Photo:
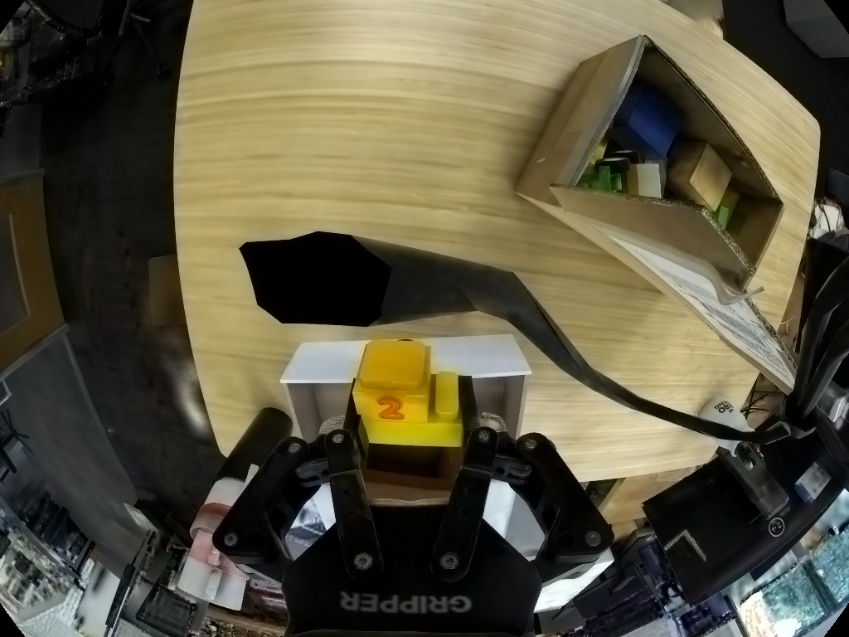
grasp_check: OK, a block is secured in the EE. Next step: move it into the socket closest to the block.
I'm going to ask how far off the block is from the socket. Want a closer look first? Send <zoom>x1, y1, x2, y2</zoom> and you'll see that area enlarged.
<zoom>230, 290, 520, 580</zoom>
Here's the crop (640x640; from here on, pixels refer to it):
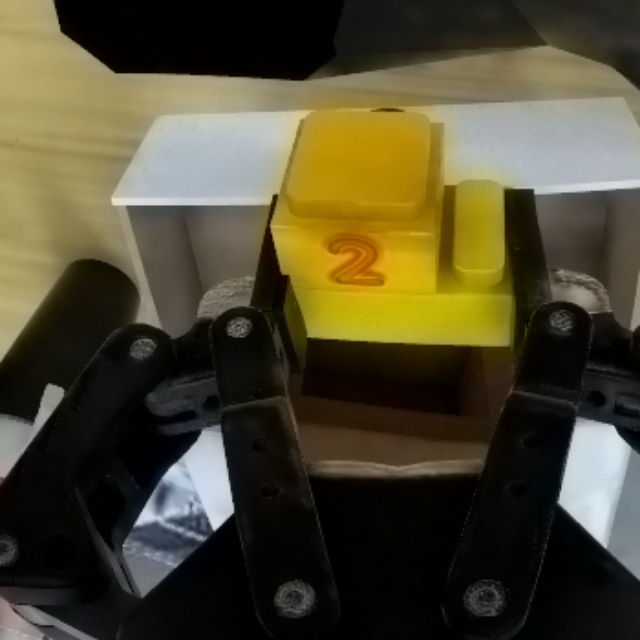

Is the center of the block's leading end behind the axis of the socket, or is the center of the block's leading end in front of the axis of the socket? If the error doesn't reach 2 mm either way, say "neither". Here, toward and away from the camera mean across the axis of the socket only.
in front

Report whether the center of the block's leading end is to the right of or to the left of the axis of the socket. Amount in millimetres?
left, 3 mm

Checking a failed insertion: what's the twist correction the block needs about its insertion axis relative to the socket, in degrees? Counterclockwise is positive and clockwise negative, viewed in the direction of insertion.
4°

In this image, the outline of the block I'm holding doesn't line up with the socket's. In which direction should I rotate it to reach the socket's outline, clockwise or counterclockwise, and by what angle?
Counterclockwise, 4°.

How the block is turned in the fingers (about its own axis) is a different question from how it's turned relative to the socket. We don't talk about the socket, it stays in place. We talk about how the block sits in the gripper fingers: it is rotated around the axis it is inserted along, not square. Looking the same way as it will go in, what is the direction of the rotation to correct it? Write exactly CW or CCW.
CCW

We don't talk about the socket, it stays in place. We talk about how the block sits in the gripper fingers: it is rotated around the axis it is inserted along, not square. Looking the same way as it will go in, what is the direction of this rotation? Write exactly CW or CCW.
CW

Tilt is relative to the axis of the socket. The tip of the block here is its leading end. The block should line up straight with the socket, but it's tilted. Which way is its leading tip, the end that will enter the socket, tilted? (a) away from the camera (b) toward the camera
a

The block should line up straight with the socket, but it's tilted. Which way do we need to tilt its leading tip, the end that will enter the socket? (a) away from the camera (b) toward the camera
b

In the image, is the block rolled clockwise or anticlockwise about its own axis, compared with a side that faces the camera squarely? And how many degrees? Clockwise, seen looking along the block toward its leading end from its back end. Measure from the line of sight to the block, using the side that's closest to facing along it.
clockwise, 7°

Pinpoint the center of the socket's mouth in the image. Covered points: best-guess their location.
(397, 361)

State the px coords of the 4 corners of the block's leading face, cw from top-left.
(318, 232), (508, 239), (510, 347), (297, 337)

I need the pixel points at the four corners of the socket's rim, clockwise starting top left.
(311, 306), (479, 331), (491, 418), (301, 395)

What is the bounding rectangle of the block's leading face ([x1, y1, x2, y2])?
[297, 232, 510, 347]

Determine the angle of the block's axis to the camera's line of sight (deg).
37°

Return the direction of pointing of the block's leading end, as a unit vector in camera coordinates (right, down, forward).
[0.02, 0.80, 0.59]

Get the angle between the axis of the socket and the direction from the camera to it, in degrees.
45°

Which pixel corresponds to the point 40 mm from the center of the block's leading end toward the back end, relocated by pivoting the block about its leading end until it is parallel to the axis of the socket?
(449, 144)

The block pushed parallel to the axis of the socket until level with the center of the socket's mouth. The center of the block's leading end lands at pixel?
(378, 387)
